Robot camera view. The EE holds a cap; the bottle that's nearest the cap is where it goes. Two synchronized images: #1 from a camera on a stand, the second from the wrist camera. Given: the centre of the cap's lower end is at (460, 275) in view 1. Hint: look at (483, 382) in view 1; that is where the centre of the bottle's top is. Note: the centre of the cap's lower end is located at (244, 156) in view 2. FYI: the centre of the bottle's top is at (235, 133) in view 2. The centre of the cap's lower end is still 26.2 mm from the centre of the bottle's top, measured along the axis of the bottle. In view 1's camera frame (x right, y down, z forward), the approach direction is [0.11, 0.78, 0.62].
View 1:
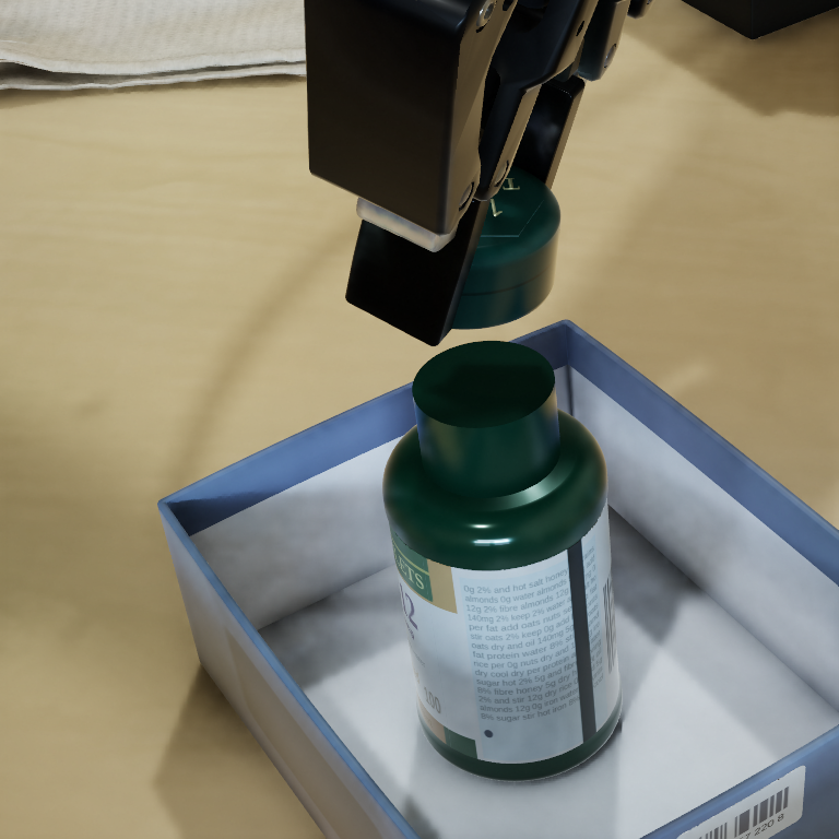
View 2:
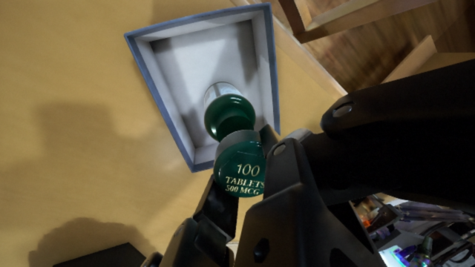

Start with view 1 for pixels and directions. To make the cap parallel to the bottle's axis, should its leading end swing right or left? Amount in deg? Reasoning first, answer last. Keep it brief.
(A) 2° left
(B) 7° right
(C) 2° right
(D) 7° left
Leading end at (460, 275)
10 mm back along its center line: (461, 234)
If it were straight, that would be at (455, 234)
The difference has a component of 6.4 px right
At about 4.87 px/mm, that's 6.4 / 4.87 = 1.3 mm
Its tail end leans asin(1.3 / 10) = 7° that way, so its leading end points left
=> B

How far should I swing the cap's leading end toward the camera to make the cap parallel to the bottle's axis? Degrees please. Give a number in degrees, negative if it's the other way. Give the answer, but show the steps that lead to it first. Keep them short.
Leading end at (460, 275)
10 mm back along its center line: (461, 234)
If it were straight, that would be at (455, 234)
The difference has a component of 0.7 px toward the camera
At about 2.62 px/mm, that's 0.7 / 2.62 = 0.3 mm
Its tail end leans asin(0.3 / 10) = 2° that way, so its leading end points away from the camera
=> +2

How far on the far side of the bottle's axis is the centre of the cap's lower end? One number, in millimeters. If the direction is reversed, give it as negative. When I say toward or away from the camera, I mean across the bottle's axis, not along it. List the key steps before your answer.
View 1: leading end at (460, 275), bottle at (483, 382)
View 2: leading end at (244, 156), bottle at (235, 133)
Let g be the gap along the axis, d the offset away from view 1's camera, and s the offset to the right in view 1
s ≈ -2.2 mm
In view 1 it looks 22.9 mm out along the axis: 0.8 g + 0.6 d = 22.9
In view 2 it looks -0.1 mm across the axis (right is positive): -0.58 d - 0.82 s = -0.1
Solving: g = 26.2 mm, d = 3.3 mm
=> +3.3
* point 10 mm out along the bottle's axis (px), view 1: (478, 345)
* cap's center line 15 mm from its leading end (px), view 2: (247, 170)
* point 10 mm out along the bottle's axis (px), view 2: (238, 139)
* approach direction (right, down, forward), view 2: [-0.20, -0.46, 0.87]
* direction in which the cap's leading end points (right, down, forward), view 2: [-0.08, -0.41, 0.91]
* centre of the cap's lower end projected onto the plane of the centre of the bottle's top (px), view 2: (237, 137)
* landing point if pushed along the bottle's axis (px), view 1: (471, 374)

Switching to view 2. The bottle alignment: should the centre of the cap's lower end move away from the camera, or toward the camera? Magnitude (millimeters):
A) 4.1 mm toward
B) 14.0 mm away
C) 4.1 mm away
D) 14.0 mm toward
A

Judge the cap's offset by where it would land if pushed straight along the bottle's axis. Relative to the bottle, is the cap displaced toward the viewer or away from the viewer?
Away from the viewer
